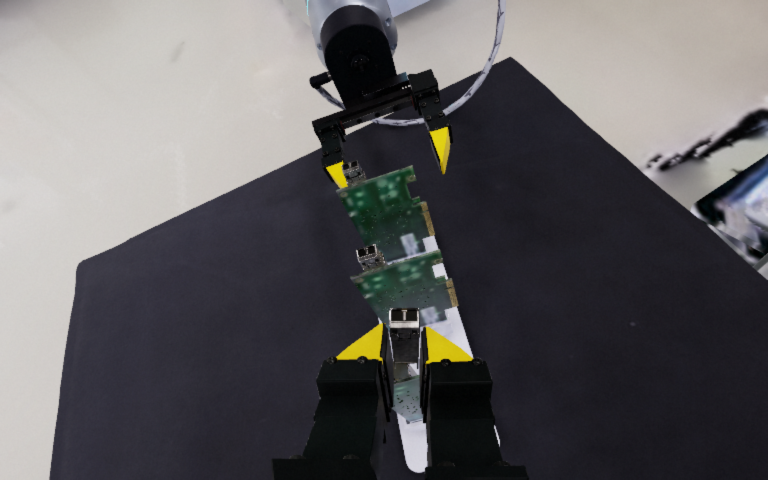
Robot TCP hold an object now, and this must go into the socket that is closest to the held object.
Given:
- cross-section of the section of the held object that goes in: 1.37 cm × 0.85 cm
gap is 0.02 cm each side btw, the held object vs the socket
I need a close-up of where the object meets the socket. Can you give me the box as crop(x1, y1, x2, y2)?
crop(360, 330, 460, 430)
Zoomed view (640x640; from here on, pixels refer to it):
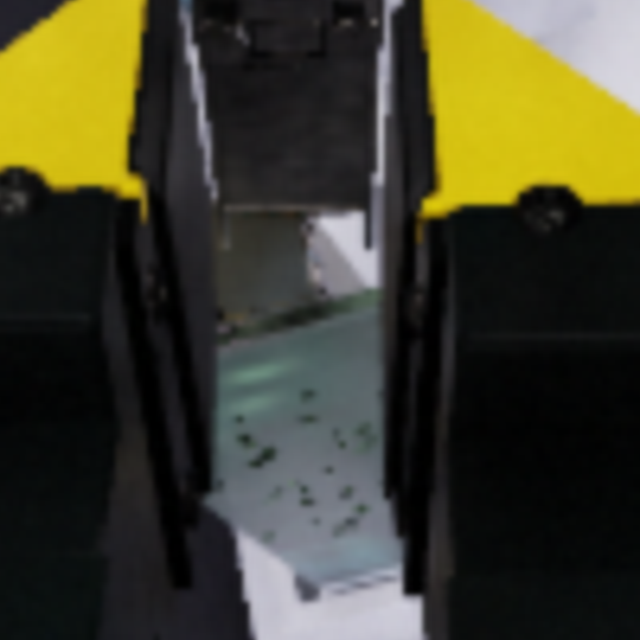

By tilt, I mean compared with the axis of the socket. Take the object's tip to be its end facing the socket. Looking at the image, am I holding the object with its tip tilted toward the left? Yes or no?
Yes
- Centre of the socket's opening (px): (226, 260)
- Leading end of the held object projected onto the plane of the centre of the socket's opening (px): (305, 217)

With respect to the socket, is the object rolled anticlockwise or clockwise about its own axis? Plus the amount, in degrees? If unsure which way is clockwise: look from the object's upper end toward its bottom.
Clockwise, 12 deg

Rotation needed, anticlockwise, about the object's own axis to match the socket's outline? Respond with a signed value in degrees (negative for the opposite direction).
12
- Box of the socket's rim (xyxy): [141, 186, 314, 336]

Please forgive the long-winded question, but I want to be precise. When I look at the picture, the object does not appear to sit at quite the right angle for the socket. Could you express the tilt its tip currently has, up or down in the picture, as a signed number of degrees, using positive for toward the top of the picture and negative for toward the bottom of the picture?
-5°

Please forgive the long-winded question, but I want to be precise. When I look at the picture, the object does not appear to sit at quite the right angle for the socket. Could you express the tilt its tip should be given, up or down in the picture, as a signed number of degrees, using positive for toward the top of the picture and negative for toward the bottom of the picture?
+5°
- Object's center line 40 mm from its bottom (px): (288, 13)

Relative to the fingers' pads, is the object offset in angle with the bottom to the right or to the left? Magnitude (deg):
0 deg
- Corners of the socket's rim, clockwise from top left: (141, 228), (289, 186), (314, 294), (162, 336)
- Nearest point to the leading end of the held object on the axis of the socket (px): (216, 249)
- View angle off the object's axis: 20 deg

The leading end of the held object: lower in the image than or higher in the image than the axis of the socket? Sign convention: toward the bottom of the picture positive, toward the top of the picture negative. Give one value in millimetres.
-3.3

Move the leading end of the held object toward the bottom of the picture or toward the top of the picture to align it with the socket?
Down
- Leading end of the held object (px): (297, 206)
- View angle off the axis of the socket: 19 deg
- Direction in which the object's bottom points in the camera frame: [0.06, 0.61, 0.79]

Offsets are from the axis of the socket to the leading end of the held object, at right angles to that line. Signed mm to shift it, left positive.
7.3 mm
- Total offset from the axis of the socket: 8.0 mm
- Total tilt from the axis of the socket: 12 deg
